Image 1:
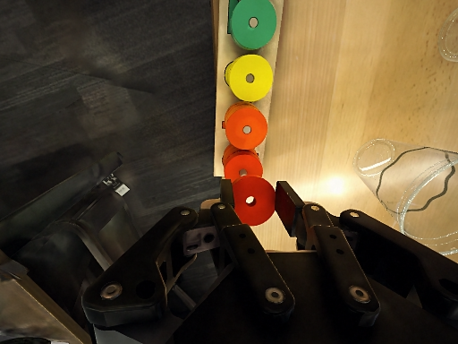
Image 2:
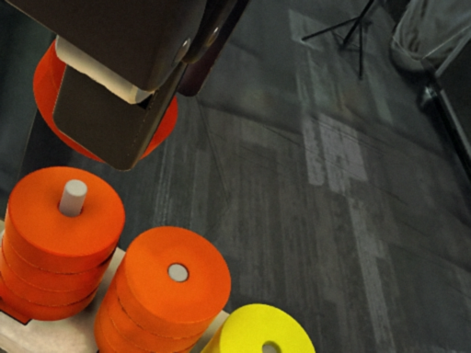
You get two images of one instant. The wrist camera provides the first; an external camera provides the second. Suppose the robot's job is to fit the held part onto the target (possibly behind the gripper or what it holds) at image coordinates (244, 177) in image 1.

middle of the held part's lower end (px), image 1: (249, 198)
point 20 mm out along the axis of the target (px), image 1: (247, 188)
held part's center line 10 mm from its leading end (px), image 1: (252, 201)
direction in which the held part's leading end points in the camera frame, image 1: [-0.09, -0.12, 0.99]
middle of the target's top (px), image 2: (76, 187)
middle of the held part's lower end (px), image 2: (100, 104)
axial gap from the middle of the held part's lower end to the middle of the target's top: 34.9 mm
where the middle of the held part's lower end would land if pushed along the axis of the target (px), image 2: (74, 186)
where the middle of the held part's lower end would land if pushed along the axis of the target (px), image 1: (244, 178)
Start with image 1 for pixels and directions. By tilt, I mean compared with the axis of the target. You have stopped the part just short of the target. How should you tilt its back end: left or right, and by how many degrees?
Left, 7°
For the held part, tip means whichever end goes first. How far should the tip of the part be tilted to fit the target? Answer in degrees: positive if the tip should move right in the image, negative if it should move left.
+7°
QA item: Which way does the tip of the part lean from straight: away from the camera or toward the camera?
The tip leans 17° away from the camera.
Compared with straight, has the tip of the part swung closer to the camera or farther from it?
farther
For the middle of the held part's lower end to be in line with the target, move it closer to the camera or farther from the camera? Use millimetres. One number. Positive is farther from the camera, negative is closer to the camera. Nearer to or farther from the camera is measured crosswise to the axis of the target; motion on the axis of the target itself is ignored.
-0.6
